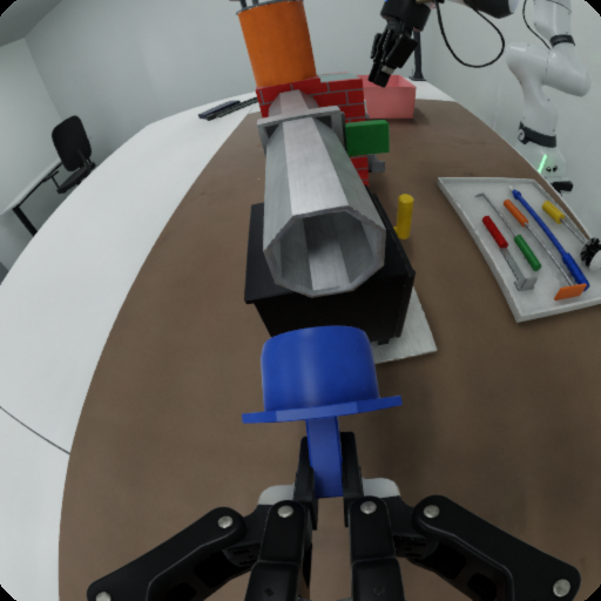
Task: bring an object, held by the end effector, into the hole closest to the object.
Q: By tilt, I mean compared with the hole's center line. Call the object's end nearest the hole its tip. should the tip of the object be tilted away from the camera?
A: yes
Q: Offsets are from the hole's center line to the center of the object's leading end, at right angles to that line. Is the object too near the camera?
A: No
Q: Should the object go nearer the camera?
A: Yes
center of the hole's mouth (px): [327, 258]
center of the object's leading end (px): [314, 342]
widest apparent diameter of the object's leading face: 105 px
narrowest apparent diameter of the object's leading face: 27 px
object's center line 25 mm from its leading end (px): [321, 398]
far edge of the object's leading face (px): [318, 352]
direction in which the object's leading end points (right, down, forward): [-0.10, -0.91, 0.39]
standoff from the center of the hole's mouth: 37.4 mm
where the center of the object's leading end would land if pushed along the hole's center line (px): [307, 279]
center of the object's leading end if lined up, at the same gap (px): [340, 322]
